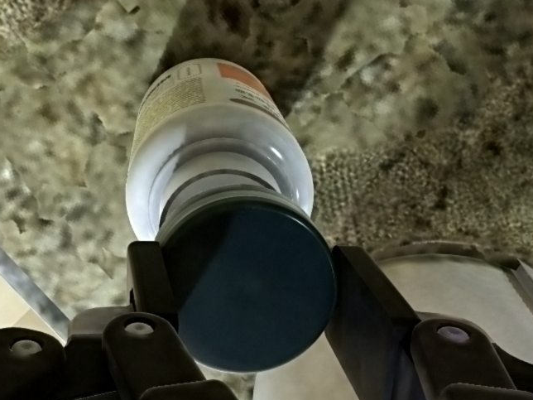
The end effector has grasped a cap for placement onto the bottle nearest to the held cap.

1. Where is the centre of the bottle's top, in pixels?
[224, 231]
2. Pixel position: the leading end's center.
[236, 267]
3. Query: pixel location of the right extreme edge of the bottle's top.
[291, 220]
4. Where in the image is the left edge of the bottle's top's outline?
[159, 242]
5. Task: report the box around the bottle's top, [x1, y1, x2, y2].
[158, 168, 292, 292]
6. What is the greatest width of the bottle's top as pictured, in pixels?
134
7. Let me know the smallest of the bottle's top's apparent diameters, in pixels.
122
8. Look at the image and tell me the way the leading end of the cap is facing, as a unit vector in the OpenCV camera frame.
[0.01, -0.23, 0.97]
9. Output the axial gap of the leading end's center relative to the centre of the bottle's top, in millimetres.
8.9
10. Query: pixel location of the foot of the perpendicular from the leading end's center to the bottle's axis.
[227, 246]
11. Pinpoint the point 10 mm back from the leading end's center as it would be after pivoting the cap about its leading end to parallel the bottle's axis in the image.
[240, 287]
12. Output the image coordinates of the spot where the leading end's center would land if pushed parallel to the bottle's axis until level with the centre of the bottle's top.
[233, 251]
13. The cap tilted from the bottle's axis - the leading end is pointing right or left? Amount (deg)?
4 degrees left
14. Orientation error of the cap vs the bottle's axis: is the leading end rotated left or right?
left
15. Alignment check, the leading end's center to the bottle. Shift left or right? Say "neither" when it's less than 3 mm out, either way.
neither
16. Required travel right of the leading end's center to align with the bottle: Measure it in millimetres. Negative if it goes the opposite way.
-1.1
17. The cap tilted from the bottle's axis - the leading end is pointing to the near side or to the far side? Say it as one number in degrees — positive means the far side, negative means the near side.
+2
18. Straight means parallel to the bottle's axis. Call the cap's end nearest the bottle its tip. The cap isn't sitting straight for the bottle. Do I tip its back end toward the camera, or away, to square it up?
Away
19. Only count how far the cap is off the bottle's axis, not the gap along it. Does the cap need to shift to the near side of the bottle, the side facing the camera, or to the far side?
near
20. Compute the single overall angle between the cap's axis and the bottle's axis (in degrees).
4
